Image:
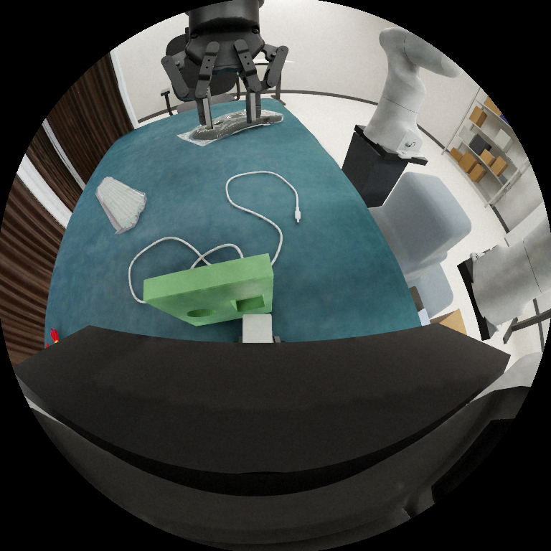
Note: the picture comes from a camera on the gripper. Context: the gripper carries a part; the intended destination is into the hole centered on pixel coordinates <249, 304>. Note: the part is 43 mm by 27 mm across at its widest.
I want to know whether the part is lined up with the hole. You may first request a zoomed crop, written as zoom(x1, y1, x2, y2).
zoom(200, 250, 300, 350)
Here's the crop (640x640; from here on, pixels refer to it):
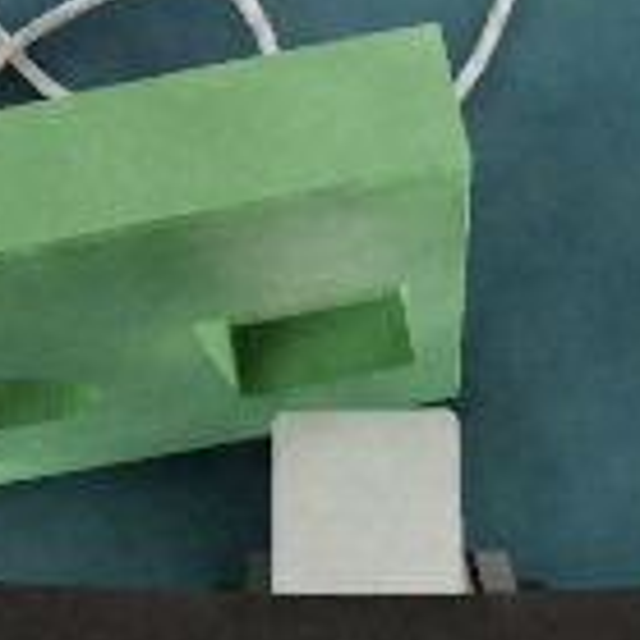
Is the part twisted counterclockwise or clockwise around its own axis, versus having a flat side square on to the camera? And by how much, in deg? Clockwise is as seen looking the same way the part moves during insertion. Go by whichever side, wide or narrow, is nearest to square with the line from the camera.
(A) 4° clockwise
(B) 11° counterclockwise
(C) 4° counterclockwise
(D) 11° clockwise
C
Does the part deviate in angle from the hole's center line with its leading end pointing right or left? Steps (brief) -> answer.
Leading end at [374, 438]
20 mm back along its center line: [375, 560]
If it were straight, that would be at [400, 558]
The difference has a component of 24.9 px left
At about 6.37 px/mm, that's 24.9 / 6.37 = 3.9 mm
Its back end leans asin(3.9 / 20) = 11° that way, so its leading end points right
So: Right
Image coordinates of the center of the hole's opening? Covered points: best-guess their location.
[315, 347]
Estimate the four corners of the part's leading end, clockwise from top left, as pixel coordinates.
[271, 408], [456, 405], [458, 461], [308, 463]
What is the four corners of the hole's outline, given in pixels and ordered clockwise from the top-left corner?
[188, 324], [408, 281], [415, 364], [242, 398]
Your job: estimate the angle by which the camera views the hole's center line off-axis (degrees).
75°
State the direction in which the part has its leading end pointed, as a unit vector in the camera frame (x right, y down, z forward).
[-0.03, -0.91, 0.42]
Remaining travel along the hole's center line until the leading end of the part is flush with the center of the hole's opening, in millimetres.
10.2 mm
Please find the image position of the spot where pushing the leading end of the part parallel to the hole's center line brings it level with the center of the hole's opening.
[361, 378]
